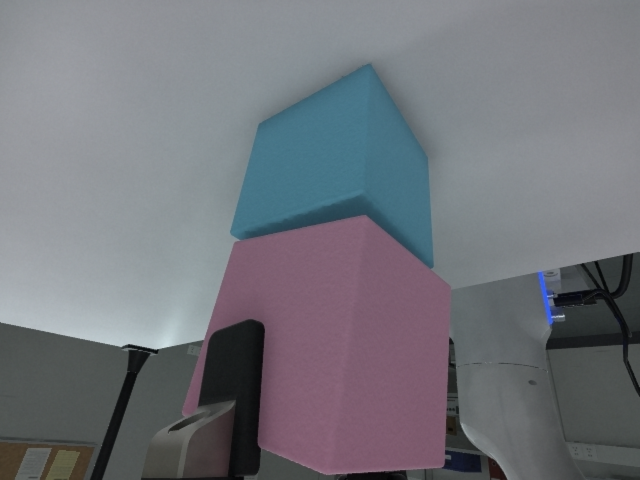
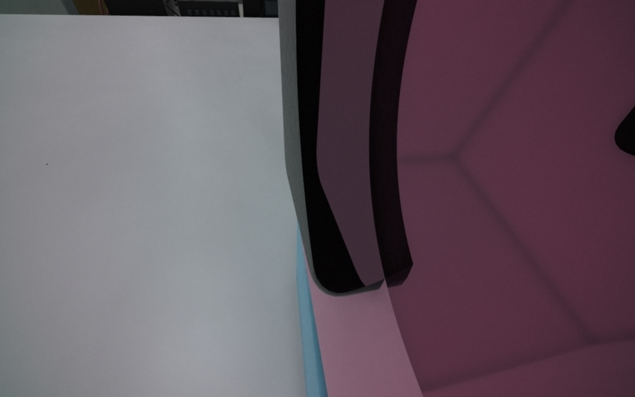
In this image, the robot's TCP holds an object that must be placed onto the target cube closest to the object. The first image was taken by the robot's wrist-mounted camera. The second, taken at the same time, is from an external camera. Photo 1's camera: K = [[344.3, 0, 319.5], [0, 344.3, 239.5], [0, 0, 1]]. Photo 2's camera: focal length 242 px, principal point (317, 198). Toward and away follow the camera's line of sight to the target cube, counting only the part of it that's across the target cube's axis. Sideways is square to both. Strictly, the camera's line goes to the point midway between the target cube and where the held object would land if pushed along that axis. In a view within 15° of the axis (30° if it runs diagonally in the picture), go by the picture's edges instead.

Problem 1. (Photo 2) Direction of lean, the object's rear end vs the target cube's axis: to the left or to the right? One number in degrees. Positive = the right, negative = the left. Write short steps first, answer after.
Leading end at (414, 239)
50 mm back along its center line: (609, 18)
If it were straight, that would be at (558, 4)
The difference has a component of 55.6 px to the right
At about 10.65 px/mm, that's 55.6 / 10.65 = 5.2 mm
Its rear end leans asin(5.2 / 50) = 6° that way, so its leading end points to the left
Final answer: 6
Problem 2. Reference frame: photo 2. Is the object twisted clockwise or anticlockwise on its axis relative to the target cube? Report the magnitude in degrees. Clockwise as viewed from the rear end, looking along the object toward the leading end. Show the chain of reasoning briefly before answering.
Across its leading end, its midline runs from (376, 161) to (479, 376)
Matched to the target cube, that would run from (381, 160) to (471, 378)
So it's rolled about 4° anticlockwise
Final answer: Anticlockwise, 4°
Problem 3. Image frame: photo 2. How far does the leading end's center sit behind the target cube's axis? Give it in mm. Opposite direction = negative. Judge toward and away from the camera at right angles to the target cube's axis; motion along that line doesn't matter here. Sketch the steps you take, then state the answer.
Photo 2: leading end at (414, 239), target cube at (415, 266)
Photo 1: leading end at (342, 262), target cube at (334, 252)
Let g be the gap along the axis, d the offset away from photo 2's camera, and s the offset to the right in photo 2
s ≈ -4.0 mm
In photo 2 it looks 5.6 mm out along the axis: 0.61 g + 0.79 d + 0.04 s = 5.6
In photo 1 it looks 3.6 mm out along the axis: 0.9 g + 0.1 d + 0.43 s = 3.6
Solving: g = 5.6 mm, d = 3.0 mm
Final answer: 3.0
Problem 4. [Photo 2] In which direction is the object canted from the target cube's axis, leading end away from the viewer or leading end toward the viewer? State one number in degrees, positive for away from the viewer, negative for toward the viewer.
3
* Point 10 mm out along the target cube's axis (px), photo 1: (332, 275)
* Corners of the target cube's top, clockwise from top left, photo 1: (226, 234), (362, 190), (435, 269), (318, 288)
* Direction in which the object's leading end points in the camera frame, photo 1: [0.18, -0.90, 0.39]
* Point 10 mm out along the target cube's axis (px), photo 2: (430, 245)
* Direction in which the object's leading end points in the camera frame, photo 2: [-0.11, 0.61, 0.78]
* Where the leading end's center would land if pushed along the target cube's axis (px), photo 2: (407, 250)
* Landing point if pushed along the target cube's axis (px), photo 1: (344, 249)
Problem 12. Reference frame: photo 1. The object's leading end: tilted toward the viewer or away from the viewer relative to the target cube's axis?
Toward
